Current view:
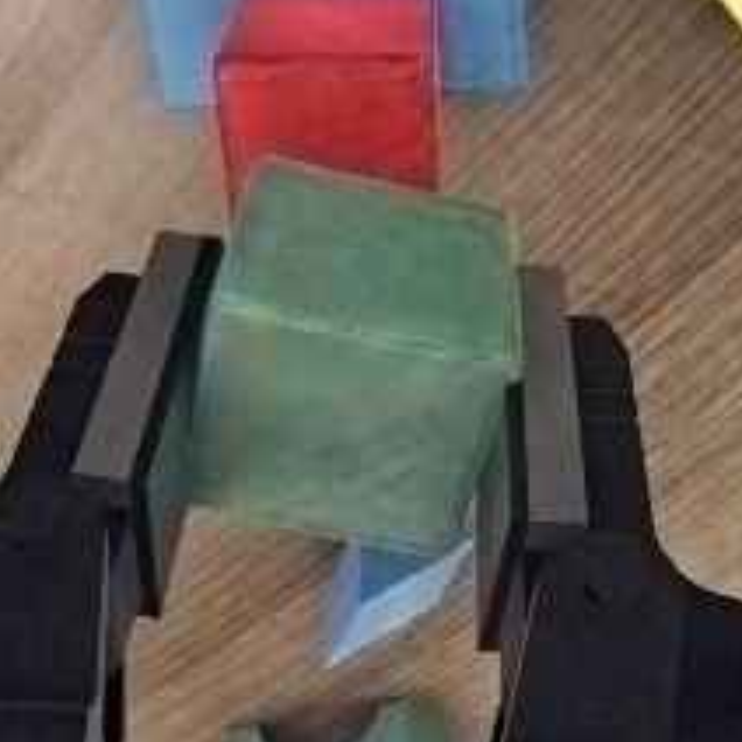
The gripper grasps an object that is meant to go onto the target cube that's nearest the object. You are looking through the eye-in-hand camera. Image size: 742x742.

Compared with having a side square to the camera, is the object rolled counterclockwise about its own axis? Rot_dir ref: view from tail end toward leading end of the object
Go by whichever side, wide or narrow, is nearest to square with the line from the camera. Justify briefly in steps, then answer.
Across its leading end, its midline runs from [233, 250] to [484, 307]
Square to the camera, that would run from [231, 264] to [488, 294]
So it's rolled about 7° clockwise
So: No

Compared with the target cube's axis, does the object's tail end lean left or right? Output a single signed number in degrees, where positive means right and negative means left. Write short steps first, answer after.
Leading end at [359, 280]
20 mm back along its center line: [346, 390]
If it were straight, that would be at [348, 393]
The difference has a component of 2.6 px left
At about 9.57 px/mm, that's 2.6 / 9.57 = 0.3 mm
Its tail end leans asin(0.3 / 20) = 1° that way, so its leading end points right
So: -1

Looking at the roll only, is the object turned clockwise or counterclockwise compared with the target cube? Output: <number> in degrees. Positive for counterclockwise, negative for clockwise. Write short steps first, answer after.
Across its leading end, its midline runs from [233, 250] to [484, 307]
Matched to the target cube, that would run from [232, 277] to [489, 281]
So it's rolled about 15° clockwise
So: -15

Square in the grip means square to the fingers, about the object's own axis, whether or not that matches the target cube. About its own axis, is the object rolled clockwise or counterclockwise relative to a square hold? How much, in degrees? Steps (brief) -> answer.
Across its leading end, its midline runs from [233, 250] to [484, 307]
Square in the fingers, that would run from [231, 267] to [488, 291]
So it's rolled about 9° clockwise
So: 9° clockwise

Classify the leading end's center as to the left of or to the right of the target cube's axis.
Right
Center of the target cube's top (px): [327, 159]
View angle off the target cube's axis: 32°
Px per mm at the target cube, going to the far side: 6.3
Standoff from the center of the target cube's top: 23.2 mm
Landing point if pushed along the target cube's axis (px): [370, 177]
